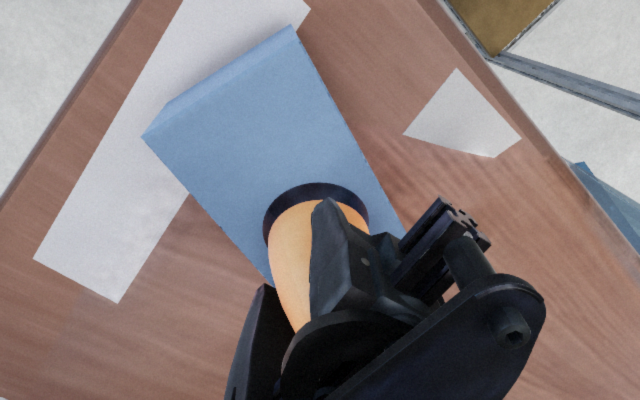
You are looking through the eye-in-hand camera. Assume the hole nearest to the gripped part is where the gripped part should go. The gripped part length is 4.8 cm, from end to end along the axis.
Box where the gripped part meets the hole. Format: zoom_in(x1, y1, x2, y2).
zoom_in(230, 130, 440, 340)
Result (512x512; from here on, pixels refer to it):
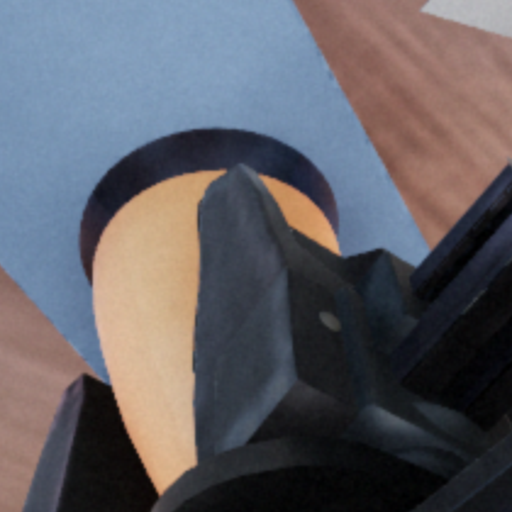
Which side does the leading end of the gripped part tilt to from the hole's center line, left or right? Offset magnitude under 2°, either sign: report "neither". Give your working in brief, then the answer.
Leading end at (216, 269)
10 mm back along its center line: (223, 311)
If it were straight, that would be at (224, 310)
The difference has a component of 1.5 px left
At about 7.17 px/mm, that's 1.5 / 7.17 = 0.2 mm
Its tail end leans asin(0.2 / 10) = 1° that way, so its leading end points right
Answer: neither
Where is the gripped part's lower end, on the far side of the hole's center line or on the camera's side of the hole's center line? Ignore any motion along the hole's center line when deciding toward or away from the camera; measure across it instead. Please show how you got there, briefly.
Leading end at (216, 269), hole at (210, 241)
Gap along the axis ≈ 2.0 mm
Pushed straight in, it lands at (214, 261)
Its miss has a component of 20.4 px away from the camera
Scale that way ≈ 5.49 px/mm
Offset = 20.4 / 5.49 = 3.7 mm
Answer: far side
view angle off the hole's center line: 35°
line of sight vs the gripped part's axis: 37°
